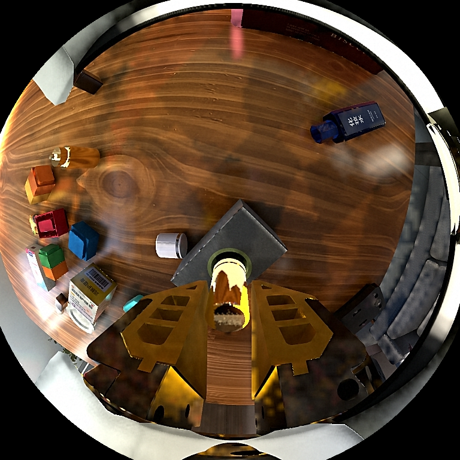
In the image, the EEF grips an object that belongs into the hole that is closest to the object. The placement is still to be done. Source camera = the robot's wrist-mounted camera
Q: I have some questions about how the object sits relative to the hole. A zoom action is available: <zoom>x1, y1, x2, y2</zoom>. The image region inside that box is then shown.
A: <zoom>160, 230, 290, 360</zoom>
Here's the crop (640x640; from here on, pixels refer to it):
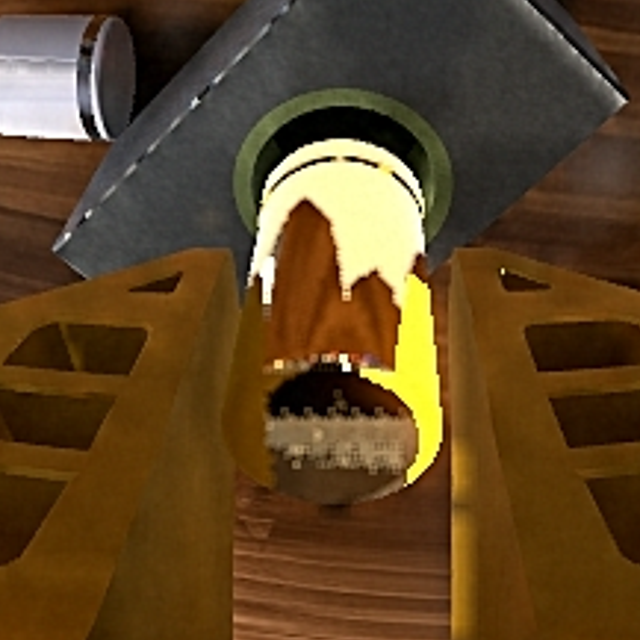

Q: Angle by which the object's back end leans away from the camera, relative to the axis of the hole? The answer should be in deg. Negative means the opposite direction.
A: 1

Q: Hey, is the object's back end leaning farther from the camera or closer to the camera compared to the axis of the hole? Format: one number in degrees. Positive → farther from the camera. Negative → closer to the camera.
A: 1

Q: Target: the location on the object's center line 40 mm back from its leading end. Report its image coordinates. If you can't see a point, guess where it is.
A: (332, 433)

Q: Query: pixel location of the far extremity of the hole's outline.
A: (340, 263)

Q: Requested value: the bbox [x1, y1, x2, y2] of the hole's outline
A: [252, 106, 434, 263]

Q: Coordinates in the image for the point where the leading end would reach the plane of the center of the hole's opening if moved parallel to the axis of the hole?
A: (343, 177)

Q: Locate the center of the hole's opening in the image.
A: (343, 189)

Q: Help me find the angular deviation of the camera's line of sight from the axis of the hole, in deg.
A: 30°

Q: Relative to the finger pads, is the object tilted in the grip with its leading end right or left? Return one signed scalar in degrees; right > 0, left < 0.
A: 0

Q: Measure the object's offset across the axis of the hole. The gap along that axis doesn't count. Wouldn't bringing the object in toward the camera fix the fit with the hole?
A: No

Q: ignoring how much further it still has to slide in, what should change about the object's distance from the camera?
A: make it farther

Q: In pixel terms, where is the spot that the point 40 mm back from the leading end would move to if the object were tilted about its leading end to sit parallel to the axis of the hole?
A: (335, 430)

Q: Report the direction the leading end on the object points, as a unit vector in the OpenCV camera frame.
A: [0.02, -0.31, 0.95]

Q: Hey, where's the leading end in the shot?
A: (342, 210)

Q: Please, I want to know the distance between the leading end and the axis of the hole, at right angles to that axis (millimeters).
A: 2.0 mm
